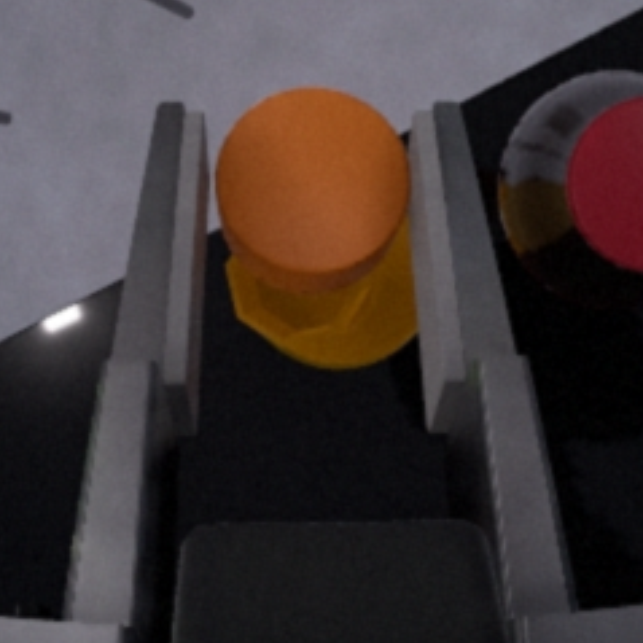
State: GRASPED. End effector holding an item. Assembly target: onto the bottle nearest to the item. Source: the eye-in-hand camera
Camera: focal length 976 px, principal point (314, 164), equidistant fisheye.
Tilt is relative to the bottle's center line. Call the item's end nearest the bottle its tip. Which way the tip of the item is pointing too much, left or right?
It points too much to the left.

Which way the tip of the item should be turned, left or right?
It should be turned to the right.

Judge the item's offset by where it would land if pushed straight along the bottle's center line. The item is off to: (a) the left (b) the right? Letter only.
b

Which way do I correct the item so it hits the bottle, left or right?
left

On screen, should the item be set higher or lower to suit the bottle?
lower

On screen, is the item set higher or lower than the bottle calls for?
higher

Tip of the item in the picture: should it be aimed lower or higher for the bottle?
higher

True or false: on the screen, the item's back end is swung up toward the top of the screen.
True

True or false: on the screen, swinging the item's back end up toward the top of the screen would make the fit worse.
True
